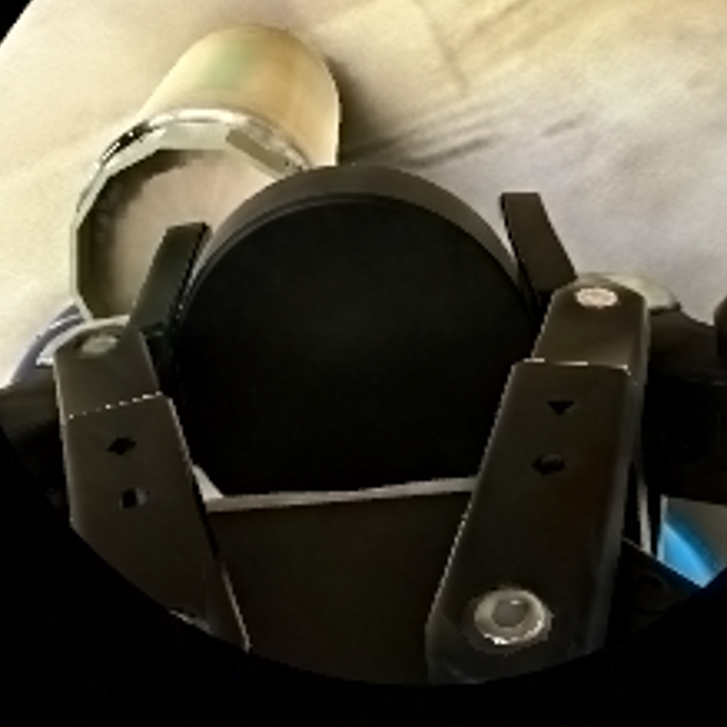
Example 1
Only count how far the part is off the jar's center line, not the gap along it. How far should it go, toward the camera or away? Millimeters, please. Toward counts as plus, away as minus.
-8.0 mm

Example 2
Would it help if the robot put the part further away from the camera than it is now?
Yes

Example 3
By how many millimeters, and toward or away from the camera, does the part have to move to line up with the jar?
8.0 mm away from the camera.

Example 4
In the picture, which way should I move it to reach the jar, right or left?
left

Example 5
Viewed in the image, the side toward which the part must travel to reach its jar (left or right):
Left
